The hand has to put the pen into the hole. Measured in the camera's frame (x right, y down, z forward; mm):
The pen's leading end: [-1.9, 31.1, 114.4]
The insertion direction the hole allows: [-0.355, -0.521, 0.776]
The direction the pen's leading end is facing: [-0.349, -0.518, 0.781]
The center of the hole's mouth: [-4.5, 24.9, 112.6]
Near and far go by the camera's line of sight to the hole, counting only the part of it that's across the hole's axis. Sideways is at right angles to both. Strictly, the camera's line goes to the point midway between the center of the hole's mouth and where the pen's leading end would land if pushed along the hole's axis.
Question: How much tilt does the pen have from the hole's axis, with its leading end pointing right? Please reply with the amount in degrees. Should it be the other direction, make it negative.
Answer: 0
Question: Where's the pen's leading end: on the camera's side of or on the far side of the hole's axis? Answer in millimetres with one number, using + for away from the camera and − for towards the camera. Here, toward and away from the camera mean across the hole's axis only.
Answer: +6.3
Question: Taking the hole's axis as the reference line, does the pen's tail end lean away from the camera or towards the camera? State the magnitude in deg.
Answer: 0 degrees
